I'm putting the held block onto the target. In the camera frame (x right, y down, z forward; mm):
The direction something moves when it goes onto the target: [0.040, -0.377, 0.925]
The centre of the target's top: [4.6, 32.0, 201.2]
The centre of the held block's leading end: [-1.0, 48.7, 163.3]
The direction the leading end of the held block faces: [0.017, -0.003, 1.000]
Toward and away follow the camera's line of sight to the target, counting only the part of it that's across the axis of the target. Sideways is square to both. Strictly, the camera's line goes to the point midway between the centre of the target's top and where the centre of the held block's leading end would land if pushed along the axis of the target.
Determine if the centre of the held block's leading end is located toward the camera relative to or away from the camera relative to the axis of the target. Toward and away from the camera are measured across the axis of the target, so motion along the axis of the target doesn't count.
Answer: Away

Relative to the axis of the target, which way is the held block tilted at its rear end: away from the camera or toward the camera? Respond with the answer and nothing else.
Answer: Toward

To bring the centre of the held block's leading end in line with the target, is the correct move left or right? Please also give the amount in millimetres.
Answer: Right, 3.9 mm
